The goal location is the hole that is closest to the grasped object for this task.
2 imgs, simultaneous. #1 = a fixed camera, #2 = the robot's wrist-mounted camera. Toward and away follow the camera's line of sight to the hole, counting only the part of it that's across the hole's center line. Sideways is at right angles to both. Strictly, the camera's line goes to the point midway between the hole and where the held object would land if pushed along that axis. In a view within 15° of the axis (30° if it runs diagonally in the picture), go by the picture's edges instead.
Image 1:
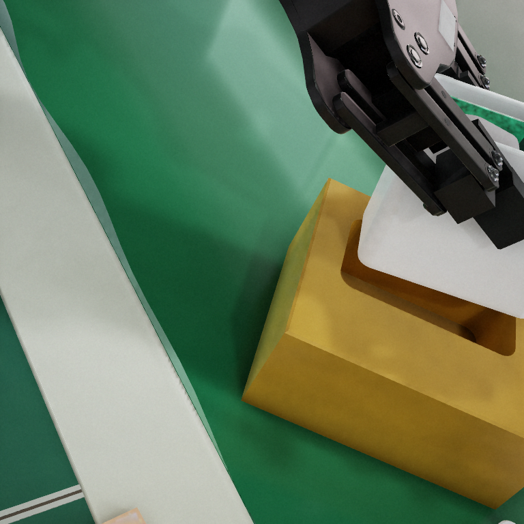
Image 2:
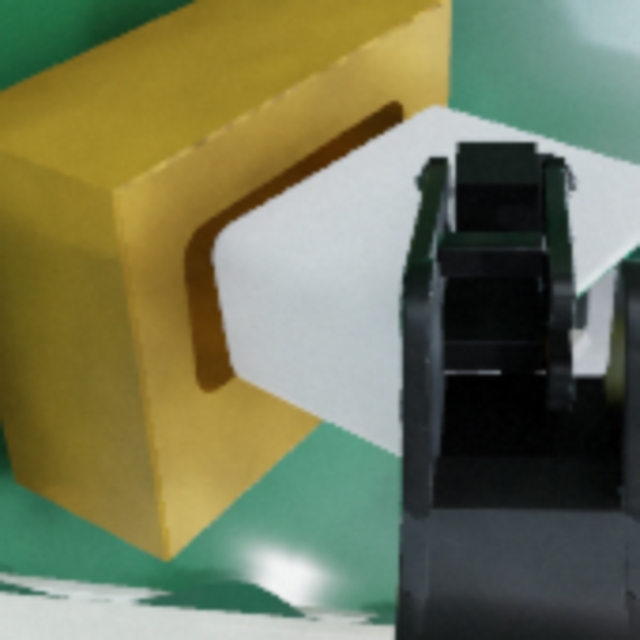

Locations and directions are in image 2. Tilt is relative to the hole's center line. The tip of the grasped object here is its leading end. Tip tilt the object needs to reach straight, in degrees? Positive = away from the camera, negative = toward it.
-7°
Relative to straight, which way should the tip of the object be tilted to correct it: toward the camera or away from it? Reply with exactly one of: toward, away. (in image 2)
toward
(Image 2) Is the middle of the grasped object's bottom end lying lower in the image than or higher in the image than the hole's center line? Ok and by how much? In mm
higher, 3.0 mm
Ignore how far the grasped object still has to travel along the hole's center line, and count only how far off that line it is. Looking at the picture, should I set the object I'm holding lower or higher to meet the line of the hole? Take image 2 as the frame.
lower
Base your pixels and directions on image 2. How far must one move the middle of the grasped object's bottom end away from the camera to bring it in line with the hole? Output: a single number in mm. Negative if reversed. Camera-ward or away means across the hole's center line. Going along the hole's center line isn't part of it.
2.1
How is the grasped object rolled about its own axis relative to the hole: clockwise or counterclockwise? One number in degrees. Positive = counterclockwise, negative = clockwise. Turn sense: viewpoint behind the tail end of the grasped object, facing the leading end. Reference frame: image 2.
1
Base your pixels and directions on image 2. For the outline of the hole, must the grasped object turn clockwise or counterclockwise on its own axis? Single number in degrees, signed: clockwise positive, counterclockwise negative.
1
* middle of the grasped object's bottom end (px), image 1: [444, 264]
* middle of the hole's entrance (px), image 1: [431, 285]
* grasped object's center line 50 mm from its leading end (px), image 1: [514, 142]
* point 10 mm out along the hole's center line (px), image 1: [447, 266]
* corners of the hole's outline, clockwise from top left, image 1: [353, 214], [516, 289], [515, 361], [337, 281]
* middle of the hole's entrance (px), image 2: [307, 239]
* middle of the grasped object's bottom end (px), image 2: [340, 234]
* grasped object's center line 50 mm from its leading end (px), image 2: [579, 326]
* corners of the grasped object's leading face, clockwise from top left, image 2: [204, 234], [440, 96], [447, 233], [230, 385]
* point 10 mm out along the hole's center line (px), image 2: [353, 256]
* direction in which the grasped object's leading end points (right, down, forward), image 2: [-0.79, -0.31, 0.52]
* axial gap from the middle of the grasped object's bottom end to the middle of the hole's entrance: 7.2 mm
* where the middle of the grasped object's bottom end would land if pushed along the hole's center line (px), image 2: [307, 222]
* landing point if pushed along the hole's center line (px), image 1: [433, 278]
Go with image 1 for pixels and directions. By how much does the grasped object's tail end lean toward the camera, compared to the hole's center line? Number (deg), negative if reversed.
-1
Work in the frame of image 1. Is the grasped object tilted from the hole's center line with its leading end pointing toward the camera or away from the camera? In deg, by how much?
toward, 1°
